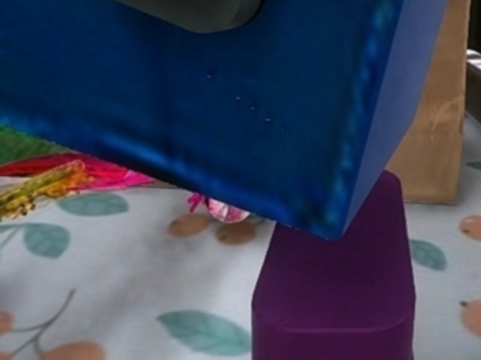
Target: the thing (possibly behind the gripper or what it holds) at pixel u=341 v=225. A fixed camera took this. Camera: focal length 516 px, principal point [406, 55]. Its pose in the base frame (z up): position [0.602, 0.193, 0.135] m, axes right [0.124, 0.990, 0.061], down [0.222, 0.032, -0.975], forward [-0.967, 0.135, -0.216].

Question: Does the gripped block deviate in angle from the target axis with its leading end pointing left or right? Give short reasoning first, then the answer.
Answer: Leading end at [238, 113]
10 mm back along its center line: [248, 65]
If it were straight, that would be at [238, 63]
The difference has a component of 10.5 px right
At about 5.41 px/mm, that's 10.5 / 5.41 = 1.9 mm
Its back end leans asin(1.9 / 10) = 11° that way, so its leading end points left
Answer: left
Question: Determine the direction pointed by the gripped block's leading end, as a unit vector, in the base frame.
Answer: [0.00, -0.20, -0.98]
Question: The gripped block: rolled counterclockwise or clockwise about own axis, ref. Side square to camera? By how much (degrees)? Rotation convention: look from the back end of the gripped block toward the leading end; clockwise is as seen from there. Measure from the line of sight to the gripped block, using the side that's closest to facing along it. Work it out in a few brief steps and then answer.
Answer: Across its leading end, its midline runs from [100, 68] to [388, 161]
Square to the camera, that would run from [60, 84] to [389, 136]
So it's rolled about 25° clockwise
Answer: clockwise, 25 deg
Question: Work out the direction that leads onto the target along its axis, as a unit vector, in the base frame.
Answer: [0.00, 0.00, -1.00]
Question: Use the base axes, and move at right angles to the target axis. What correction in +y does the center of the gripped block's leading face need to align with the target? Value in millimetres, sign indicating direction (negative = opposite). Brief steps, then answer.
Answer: Move right ≈ 20.6 mm, along [-0.08, 1.00, 0.00]
Move away from the camera ≈ -4.3 mm, along [-1.00, -0.08, 0.00]
y: 20.6 × 1.0 + -4.3 × -0.08 = 20.9 mm
Answer: 20.9
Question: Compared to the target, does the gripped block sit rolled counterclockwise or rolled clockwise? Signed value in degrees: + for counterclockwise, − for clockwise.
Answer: -15
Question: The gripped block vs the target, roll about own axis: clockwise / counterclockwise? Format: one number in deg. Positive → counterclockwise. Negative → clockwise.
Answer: -15
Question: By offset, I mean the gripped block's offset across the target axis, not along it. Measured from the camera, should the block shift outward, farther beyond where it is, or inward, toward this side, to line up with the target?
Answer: Inward
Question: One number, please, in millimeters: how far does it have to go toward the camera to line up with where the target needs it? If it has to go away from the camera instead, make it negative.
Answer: +4.3 mm
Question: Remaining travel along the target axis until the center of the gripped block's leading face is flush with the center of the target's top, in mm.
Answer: 23.4 mm
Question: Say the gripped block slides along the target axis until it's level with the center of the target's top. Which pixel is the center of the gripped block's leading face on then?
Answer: [239, 220]
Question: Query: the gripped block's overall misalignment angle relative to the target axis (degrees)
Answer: 11 deg
